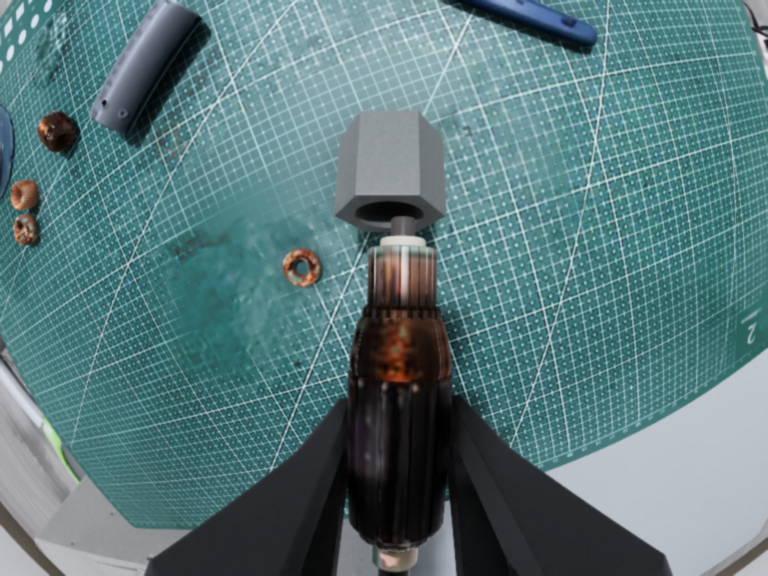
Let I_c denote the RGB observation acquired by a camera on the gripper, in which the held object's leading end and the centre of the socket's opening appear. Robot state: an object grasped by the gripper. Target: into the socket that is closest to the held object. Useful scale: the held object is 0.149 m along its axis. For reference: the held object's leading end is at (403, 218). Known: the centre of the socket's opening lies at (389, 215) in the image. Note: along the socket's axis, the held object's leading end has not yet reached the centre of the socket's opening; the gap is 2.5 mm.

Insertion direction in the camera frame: [0.02, -0.98, 0.19]
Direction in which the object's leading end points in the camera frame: [0.02, -1.00, 0.03]
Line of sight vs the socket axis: 68°
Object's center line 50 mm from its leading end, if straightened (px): (400, 399)
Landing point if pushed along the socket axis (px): (403, 210)
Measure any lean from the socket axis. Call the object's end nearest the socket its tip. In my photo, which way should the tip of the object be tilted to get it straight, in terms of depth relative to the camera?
Away from the camera
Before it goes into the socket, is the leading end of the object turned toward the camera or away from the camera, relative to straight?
toward
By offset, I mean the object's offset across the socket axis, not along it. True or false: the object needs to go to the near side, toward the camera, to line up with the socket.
False
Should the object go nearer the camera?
No
